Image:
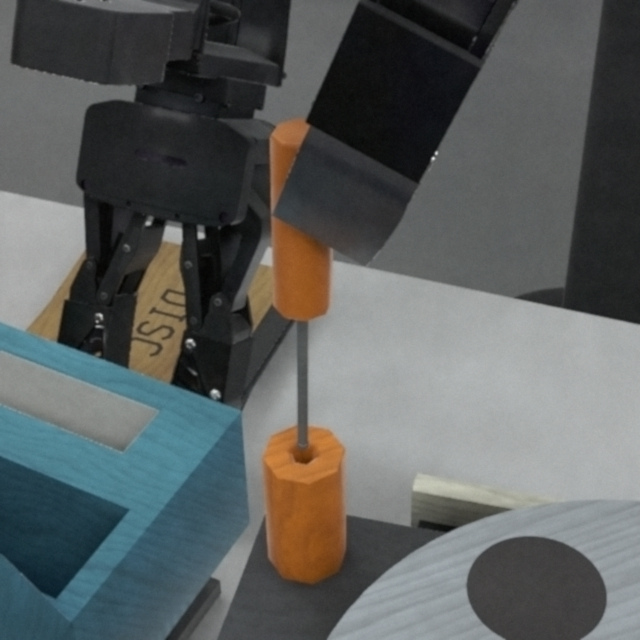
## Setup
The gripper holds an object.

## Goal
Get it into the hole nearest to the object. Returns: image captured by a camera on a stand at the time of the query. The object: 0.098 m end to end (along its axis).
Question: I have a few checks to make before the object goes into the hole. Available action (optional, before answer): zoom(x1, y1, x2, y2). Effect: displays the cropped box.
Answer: zoom(210, 340, 380, 510)
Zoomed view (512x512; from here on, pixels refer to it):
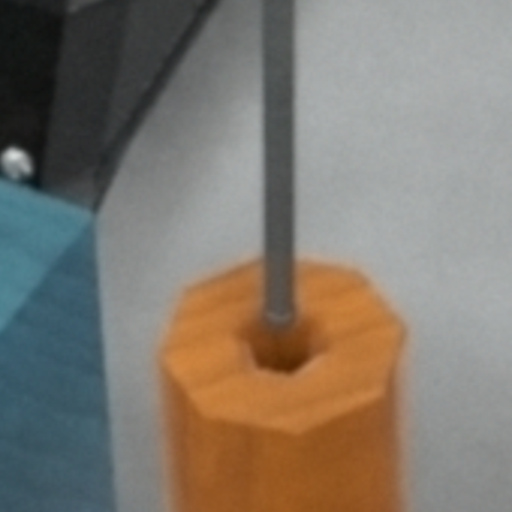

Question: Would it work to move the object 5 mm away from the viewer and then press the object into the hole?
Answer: No. Swing the object's upper end 5° toward the viewer, pivoting on its leading end. Then make that move, and guide it straight in.
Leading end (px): (279, 327)
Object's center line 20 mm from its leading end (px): (279, 157)
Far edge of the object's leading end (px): (279, 314)
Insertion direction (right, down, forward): [0.02, 0.76, 0.65]
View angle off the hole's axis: 44°
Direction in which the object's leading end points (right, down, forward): [-0.01, 0.81, 0.58]
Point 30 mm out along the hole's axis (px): (273, 105)
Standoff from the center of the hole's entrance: 7 mm
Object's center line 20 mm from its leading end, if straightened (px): (273, 170)
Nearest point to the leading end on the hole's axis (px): (280, 287)
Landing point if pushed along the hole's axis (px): (281, 379)
